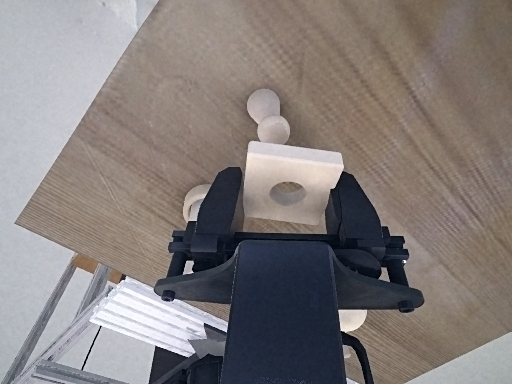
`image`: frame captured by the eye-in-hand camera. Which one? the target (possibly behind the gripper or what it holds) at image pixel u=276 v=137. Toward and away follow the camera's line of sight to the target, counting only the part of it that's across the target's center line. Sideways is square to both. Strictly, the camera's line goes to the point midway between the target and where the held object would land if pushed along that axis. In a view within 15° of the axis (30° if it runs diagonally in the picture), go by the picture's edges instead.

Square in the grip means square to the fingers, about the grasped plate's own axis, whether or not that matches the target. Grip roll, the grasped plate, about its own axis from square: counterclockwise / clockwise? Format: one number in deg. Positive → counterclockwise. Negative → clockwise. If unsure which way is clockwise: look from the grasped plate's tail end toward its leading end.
-9

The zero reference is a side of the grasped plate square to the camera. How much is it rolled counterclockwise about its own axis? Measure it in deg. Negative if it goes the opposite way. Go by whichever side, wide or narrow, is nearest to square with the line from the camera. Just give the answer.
-10

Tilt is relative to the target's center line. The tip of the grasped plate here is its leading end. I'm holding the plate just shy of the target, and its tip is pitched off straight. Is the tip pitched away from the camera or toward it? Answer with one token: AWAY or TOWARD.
TOWARD

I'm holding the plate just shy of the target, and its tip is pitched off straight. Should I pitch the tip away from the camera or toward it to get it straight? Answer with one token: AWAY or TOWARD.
AWAY

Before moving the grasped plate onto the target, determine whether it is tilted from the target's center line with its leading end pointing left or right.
right

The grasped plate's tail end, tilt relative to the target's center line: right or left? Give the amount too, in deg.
left, 14°

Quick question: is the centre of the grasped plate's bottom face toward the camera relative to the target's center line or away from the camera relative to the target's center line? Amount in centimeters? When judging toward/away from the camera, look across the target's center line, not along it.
away, 0.92 cm
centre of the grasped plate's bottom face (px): (287, 179)
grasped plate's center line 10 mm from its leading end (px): (287, 194)
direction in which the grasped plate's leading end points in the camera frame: [0.07, -0.74, 0.66]
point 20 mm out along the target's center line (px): (282, 152)
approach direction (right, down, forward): [-0.10, -0.55, 0.83]
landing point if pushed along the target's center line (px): (277, 152)
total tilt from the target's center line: 18°
